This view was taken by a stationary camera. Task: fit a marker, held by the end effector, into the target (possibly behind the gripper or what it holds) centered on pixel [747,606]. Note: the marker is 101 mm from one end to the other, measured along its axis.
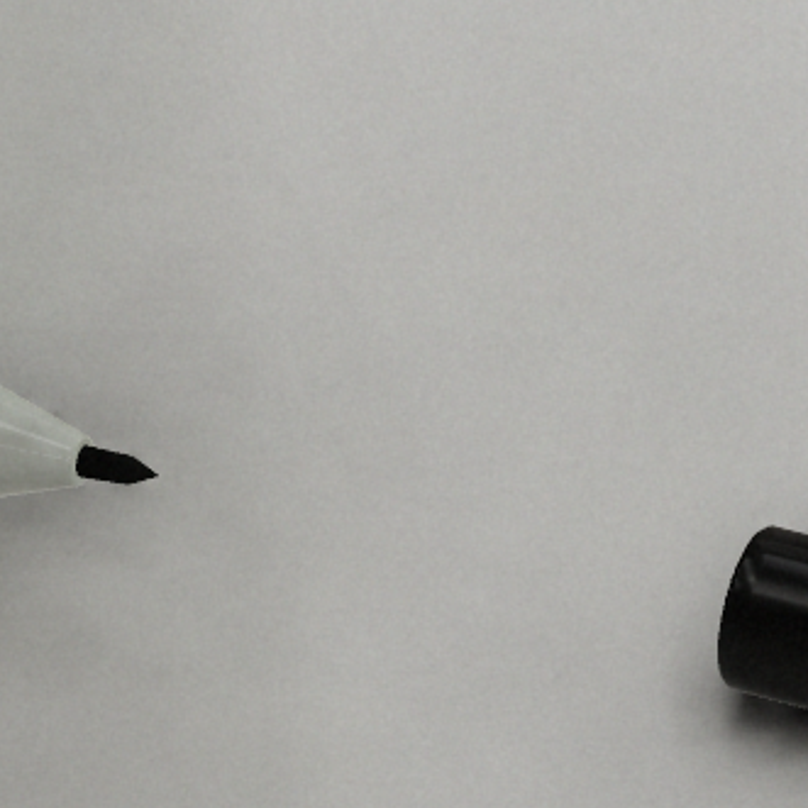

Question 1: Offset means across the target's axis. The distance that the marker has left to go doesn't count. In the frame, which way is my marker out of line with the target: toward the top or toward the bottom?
bottom
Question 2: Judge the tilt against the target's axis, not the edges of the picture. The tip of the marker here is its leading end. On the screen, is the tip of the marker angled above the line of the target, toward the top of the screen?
Yes
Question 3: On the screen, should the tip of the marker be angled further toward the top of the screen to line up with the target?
No
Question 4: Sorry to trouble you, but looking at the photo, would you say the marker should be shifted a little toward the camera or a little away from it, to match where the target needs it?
away
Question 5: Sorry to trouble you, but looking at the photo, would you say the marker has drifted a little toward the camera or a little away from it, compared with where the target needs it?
toward
